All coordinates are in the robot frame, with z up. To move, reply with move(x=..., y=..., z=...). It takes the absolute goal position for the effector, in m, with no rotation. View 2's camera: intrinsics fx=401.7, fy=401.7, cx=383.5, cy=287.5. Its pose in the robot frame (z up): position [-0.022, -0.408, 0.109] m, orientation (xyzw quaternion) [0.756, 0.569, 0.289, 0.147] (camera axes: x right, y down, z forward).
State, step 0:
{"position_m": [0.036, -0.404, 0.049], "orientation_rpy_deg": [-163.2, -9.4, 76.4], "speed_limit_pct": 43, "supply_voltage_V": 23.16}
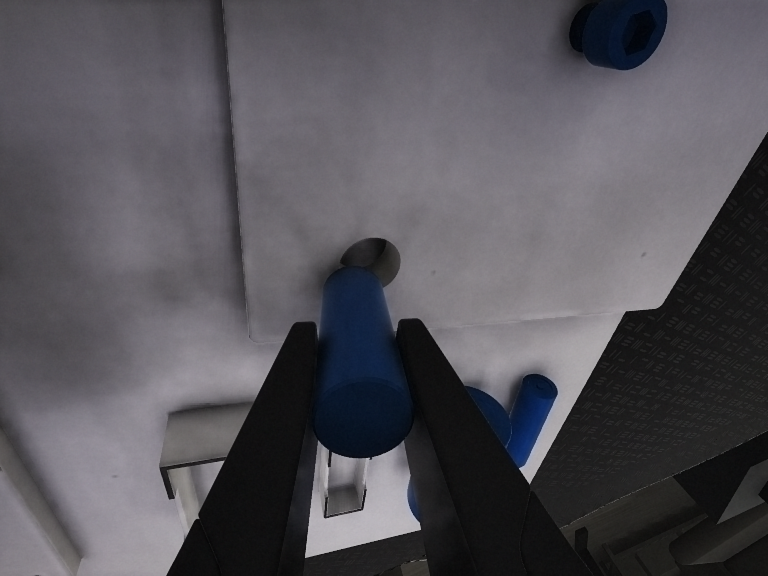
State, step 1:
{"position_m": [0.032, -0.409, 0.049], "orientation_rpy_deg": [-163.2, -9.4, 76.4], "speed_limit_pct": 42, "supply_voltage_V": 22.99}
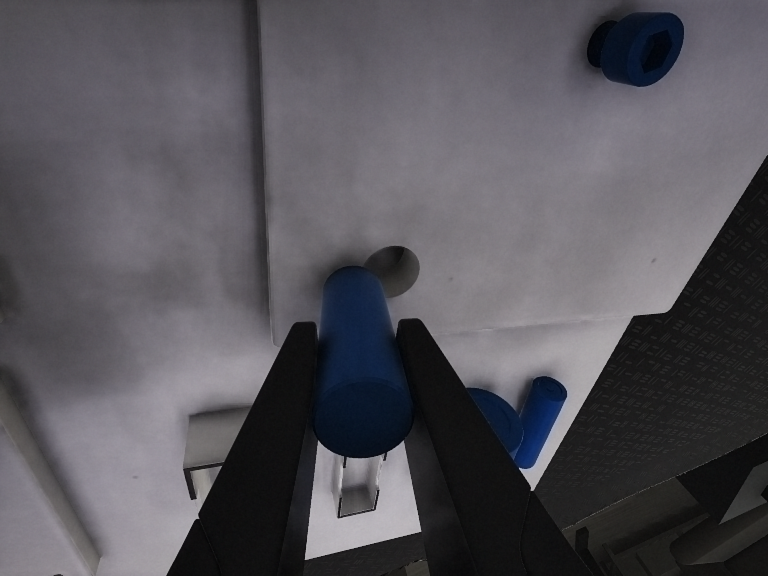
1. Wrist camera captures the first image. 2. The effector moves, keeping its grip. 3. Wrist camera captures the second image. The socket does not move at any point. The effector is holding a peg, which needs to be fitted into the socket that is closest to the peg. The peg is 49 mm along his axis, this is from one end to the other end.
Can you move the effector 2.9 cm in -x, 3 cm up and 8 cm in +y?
move(x=0.003, y=-0.329, z=0.079)
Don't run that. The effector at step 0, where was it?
[0.036, -0.404, 0.049]
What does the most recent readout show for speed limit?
42%
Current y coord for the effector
-0.409
